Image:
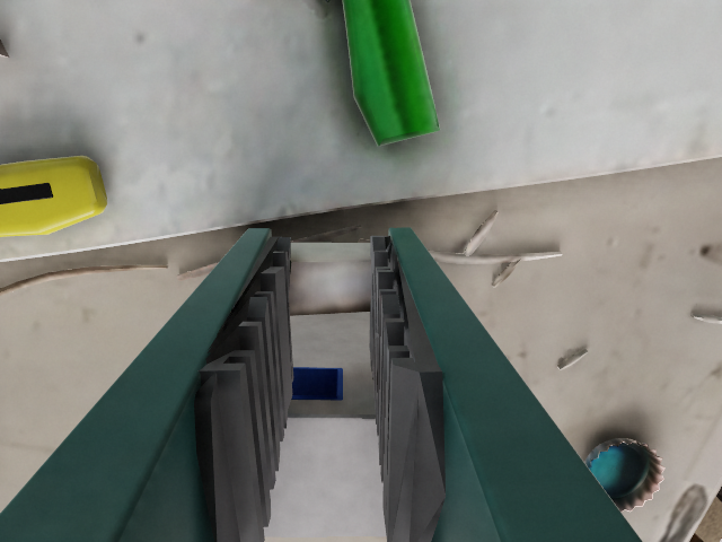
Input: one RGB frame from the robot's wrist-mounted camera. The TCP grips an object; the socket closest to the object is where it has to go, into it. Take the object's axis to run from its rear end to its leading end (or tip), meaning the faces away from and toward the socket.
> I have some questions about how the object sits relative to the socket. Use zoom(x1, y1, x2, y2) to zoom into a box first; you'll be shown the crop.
zoom(160, 100, 520, 460)
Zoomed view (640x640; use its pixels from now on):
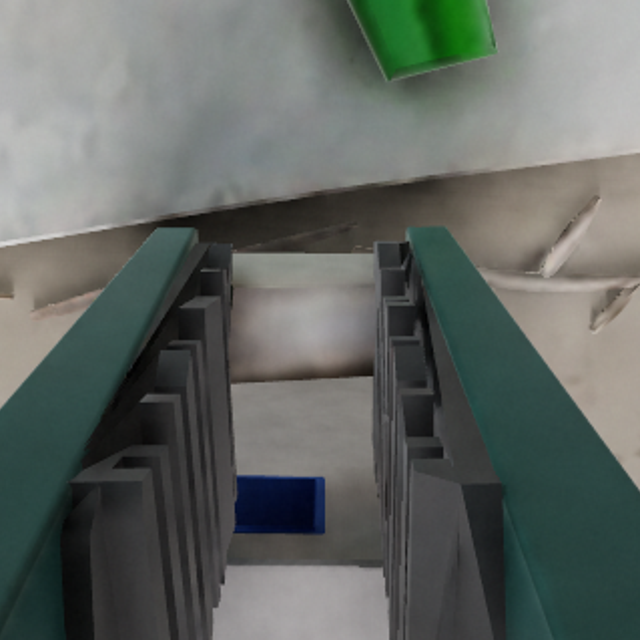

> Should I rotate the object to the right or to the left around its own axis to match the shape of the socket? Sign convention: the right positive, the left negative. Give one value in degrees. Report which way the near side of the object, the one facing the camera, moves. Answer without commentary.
-8.4

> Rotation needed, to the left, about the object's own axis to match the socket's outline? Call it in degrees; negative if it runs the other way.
8.4

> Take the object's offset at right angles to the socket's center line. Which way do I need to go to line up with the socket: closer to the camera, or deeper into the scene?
Deeper into the scene.

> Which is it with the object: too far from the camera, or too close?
Too close to the camera, 1 mm.

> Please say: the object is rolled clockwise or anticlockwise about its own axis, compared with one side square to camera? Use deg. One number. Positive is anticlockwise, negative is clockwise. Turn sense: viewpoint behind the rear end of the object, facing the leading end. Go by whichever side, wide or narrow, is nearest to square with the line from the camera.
7.4

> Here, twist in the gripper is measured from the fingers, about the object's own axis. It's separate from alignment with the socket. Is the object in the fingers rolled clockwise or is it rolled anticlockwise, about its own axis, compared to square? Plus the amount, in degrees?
Anticlockwise, 7.9 deg

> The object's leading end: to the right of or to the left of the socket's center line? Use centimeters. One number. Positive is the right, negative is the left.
0.8

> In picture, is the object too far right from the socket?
Yes

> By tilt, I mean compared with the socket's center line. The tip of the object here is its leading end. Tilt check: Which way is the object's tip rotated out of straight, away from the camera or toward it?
The tip is rotated 8.1° away from the camera.

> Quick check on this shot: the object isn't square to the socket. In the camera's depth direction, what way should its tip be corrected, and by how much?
Toward the camera, 8.1°

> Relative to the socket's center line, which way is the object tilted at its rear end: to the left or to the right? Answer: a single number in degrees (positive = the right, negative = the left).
-1.1

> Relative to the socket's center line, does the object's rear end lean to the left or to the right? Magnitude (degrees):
Left, 1.1 deg
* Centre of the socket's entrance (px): x=227, y=502
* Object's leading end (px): x=307, y=358
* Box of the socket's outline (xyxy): [123, 476, 316, 531]
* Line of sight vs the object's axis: 65.1 deg
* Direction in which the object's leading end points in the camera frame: [-0.03, 0.93, 0.36]
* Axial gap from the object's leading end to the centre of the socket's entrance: 1.7 cm
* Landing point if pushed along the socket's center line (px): x=303, y=505
